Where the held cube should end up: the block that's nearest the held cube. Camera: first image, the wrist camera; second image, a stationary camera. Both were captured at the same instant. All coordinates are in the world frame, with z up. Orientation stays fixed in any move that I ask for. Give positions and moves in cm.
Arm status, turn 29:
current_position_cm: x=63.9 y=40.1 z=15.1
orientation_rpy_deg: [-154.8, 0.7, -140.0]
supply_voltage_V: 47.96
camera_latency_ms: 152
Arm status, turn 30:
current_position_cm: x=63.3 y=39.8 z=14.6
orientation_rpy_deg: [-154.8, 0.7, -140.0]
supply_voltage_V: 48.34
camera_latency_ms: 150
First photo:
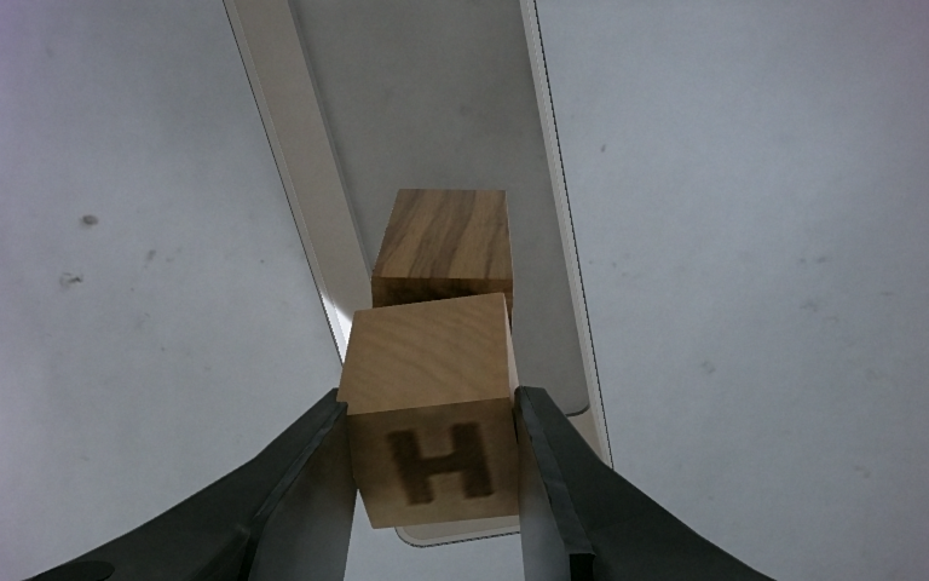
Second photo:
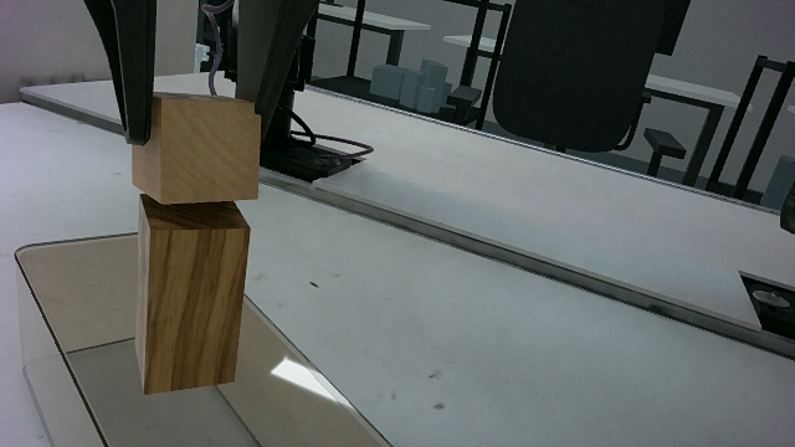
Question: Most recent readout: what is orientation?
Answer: [-154.8, 0.7, -140.0]

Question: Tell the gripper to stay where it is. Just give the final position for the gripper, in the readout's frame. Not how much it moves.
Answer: x=63.3 y=39.8 z=14.6

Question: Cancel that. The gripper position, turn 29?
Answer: x=63.9 y=40.1 z=15.1
